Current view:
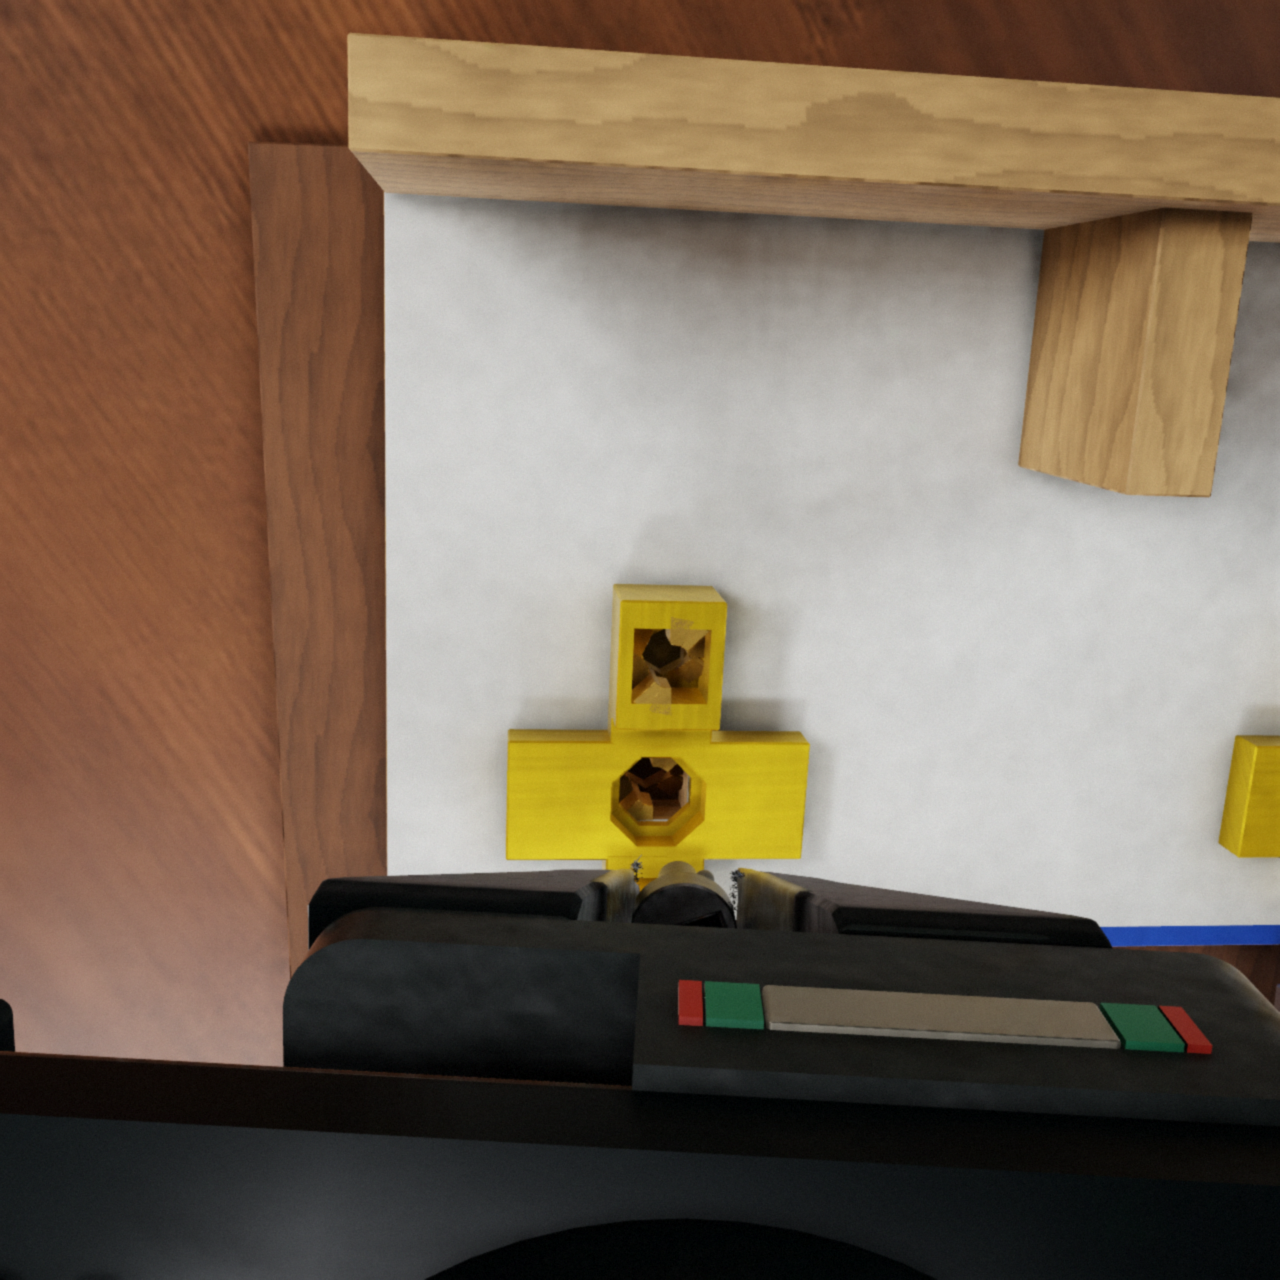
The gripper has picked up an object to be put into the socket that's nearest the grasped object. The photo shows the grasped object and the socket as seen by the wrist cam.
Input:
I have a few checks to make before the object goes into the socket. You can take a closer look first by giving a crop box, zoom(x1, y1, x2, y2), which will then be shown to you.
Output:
zoom(550, 740, 800, 990)
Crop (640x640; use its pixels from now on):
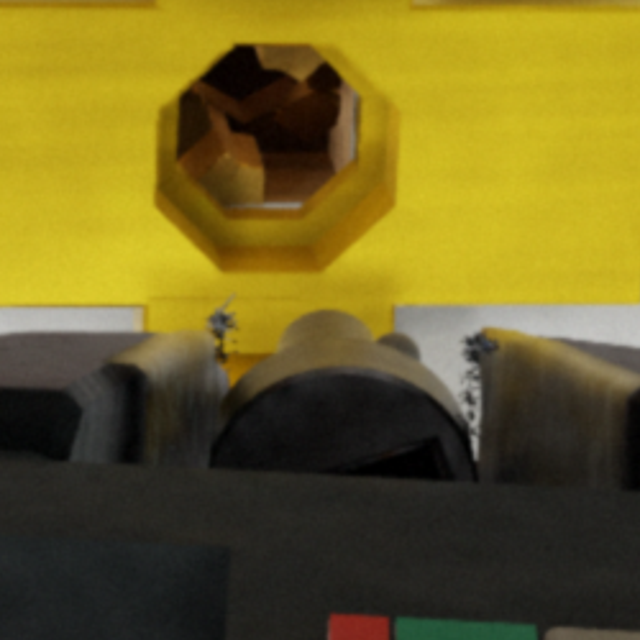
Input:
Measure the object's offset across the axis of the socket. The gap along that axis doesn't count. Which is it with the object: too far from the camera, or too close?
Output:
Too far from the camera, 5.6 mm.
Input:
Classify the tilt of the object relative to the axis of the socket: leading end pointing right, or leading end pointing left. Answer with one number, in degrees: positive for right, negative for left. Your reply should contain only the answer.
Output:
5
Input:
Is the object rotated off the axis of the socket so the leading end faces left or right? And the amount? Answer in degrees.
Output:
right, 5°
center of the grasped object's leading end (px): (325, 346)
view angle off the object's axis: 25°
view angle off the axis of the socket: 22°
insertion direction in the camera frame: [-0.11, -0.24, 0.97]
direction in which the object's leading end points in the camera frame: [-0.02, -0.25, 0.97]
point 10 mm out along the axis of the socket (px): (298, 219)
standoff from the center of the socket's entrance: 15.7 mm
